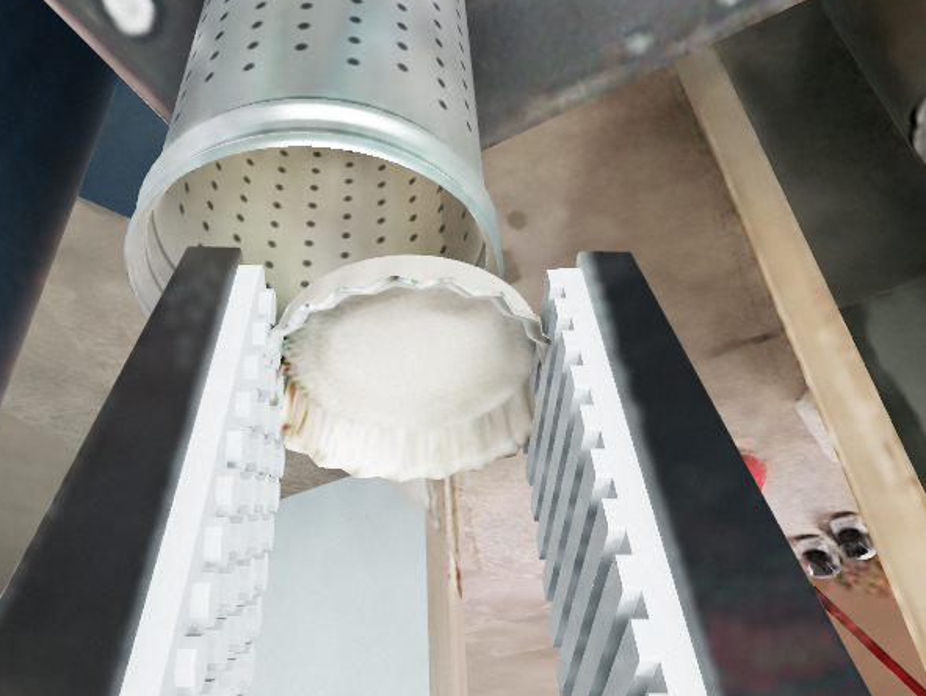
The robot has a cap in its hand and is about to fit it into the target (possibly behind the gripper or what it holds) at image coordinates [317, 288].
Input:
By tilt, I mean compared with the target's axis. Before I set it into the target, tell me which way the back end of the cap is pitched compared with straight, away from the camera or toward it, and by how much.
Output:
Toward the camera by 4°
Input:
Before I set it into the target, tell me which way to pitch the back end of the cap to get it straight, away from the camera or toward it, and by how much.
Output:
Away from the camera by 4°
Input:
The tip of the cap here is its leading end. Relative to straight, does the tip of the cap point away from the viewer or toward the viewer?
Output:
away
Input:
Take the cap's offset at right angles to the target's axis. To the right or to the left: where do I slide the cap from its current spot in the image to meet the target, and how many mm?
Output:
To the left, 9.1 mm
